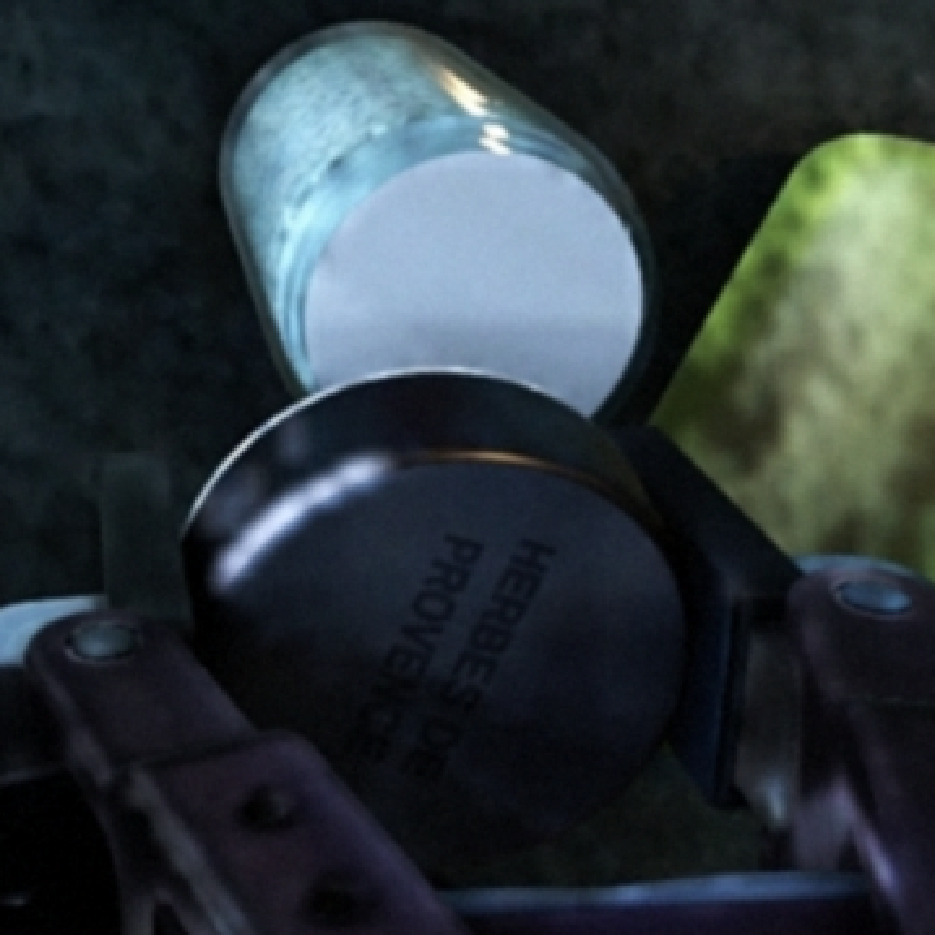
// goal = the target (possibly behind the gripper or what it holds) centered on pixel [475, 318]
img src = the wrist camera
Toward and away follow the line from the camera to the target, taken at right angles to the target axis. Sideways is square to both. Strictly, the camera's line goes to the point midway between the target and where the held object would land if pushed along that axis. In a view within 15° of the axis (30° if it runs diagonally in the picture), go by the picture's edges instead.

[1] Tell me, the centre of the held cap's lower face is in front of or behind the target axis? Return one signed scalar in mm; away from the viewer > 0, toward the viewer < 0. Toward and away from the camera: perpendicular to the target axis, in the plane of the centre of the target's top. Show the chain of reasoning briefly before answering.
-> Leading end at (410, 583), target at (475, 318)
Gap along the axis ≈ 31.3 mm
Pushed straight on, it lands at (358, 460)
Its miss has a component of 67.6 px away from the viewer
Scale that way ≈ 8.52 px/mm
Offset = 67.6 / 8.52 = 7.9 mm
=> +7.9
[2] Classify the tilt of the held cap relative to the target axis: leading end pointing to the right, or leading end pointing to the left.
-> right
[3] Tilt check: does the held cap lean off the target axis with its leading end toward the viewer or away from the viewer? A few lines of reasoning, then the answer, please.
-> Leading end at (410, 583)
10 mm back along its center line: (431, 645)
If it were straight, that would be at (431, 633)
The difference has a component of 10.9 px away from the viewer
At about 10.23 px/mm, that's 10.9 / 10.23 = 1.1 mm
Its tail end leans asin(1.1 / 10) = 6° that way, so its leading end points toward the viewer
=> toward
